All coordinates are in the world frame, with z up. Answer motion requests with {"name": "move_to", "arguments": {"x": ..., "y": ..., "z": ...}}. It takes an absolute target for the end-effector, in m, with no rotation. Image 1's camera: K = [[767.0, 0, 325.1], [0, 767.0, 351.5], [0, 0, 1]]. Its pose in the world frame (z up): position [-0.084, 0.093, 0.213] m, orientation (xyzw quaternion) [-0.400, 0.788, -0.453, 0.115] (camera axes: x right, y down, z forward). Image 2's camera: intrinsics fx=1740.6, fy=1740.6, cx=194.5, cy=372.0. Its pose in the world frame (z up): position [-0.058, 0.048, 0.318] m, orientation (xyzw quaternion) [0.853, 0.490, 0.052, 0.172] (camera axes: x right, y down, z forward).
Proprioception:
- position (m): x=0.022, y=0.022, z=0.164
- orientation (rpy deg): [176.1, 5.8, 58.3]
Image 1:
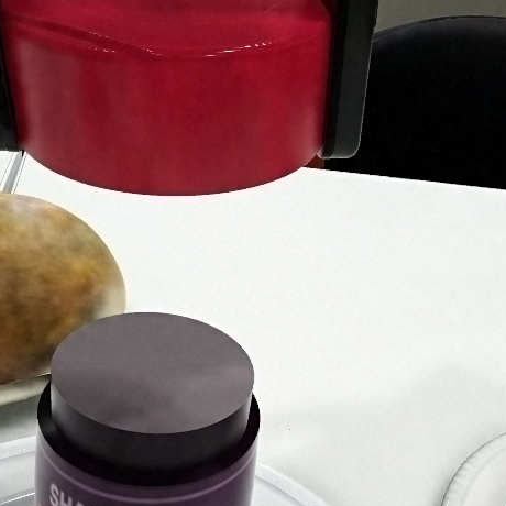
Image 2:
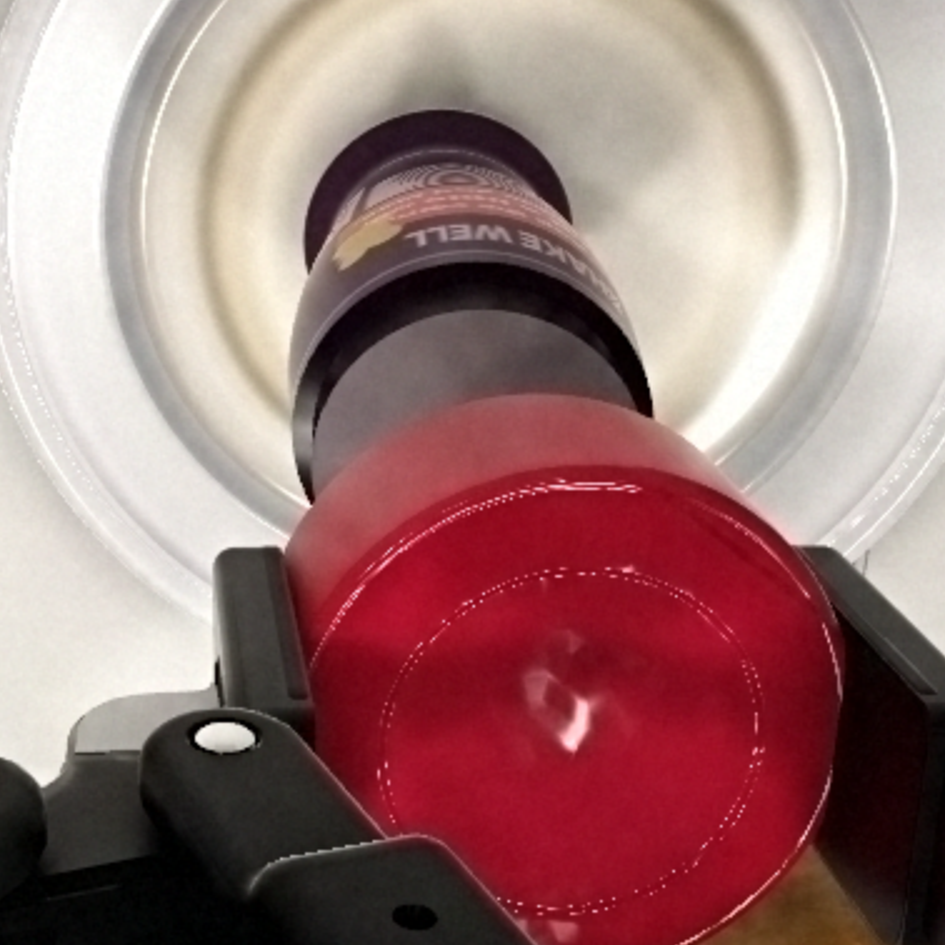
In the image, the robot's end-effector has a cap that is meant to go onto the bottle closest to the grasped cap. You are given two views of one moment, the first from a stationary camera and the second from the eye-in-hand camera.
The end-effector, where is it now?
x=0.022, y=0.022, z=0.164
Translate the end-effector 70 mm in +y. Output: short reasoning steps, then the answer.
Now at x=0.022, y=0.022, z=0.164
Move by x=0.000, y=0.070, z=0.000
x: 0.022 + 0.000 = 0.022
y: 0.022 + 0.070 = 0.092
z: 0.164 + 0.000 = 0.164
=> {"name": "move_to", "arguments": {"x": 0.022, "y": 0.092, "z": 0.164}}
